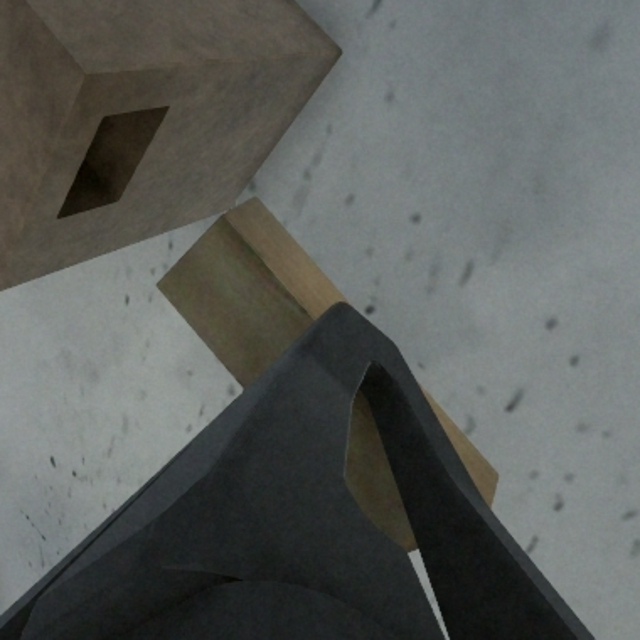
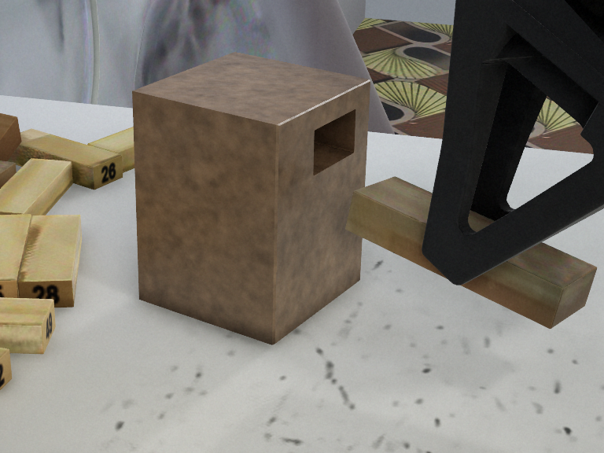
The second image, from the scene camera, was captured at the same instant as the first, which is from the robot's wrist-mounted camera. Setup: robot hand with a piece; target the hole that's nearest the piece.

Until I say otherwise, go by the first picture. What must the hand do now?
Tilt the piece's tail end 9 degrees toward the viewer, pivoting on its leading end. Twist it 5 degrees anticlockwise, as seen from its tail end. Move the piece 4.2 mm to the left and 14.2 mm toward the viewer. Then slide it straight in.
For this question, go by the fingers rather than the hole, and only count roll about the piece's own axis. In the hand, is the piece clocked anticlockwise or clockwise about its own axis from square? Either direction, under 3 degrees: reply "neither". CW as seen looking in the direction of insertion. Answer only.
anticlockwise
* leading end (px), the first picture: [204, 240]
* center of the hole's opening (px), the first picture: [111, 164]
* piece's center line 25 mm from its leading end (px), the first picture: [292, 342]
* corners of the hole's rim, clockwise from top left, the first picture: [103, 115], [170, 105], [118, 202], [55, 219]
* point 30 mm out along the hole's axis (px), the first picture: [220, 298]
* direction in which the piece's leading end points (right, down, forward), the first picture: [-0.65, -0.76, 0.05]
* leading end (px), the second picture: [370, 202]
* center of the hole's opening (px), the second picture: [334, 141]
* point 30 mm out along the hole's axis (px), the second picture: [424, 163]
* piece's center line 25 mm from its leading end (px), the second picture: [441, 235]
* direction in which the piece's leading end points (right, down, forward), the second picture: [-0.78, -0.39, 0.49]
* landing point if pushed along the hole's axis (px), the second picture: [321, 189]
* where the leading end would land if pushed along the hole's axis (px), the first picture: [152, 176]
